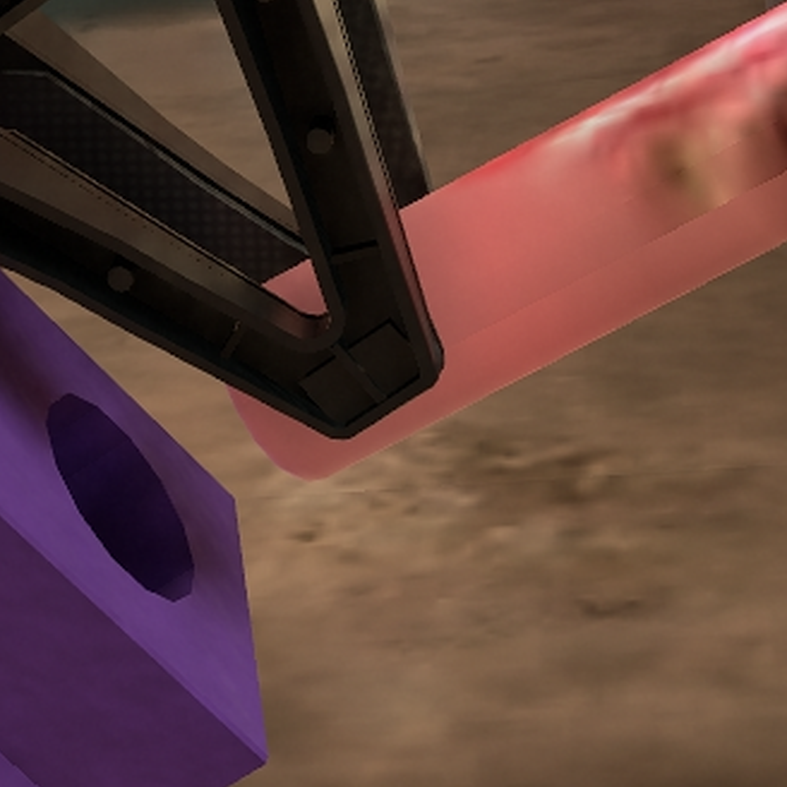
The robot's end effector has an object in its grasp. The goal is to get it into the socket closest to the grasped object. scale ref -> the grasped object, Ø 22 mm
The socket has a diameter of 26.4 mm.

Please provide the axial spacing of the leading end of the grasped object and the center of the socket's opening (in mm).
18.3 mm
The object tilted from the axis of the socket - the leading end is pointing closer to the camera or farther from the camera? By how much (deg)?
0 degrees
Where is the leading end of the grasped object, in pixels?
(257, 401)
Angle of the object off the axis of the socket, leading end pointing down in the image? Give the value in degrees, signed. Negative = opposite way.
-5
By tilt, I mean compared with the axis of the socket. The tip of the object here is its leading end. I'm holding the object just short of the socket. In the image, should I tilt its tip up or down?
Down
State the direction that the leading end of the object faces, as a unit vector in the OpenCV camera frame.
[-0.82, 0.46, 0.33]
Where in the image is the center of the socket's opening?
(121, 496)
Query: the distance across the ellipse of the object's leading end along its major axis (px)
187 px
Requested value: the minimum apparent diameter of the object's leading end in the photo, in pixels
57 px
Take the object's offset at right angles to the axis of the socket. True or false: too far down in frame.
False
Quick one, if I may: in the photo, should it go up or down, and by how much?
Down, 0.7 mm
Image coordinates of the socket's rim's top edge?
(55, 394)
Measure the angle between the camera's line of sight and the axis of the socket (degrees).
69 degrees
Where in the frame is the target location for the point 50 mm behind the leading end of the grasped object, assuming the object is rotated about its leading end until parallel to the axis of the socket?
(642, 154)
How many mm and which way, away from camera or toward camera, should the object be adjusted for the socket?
2.2 mm toward the camera.
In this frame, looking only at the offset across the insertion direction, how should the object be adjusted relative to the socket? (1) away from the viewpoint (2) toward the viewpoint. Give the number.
2
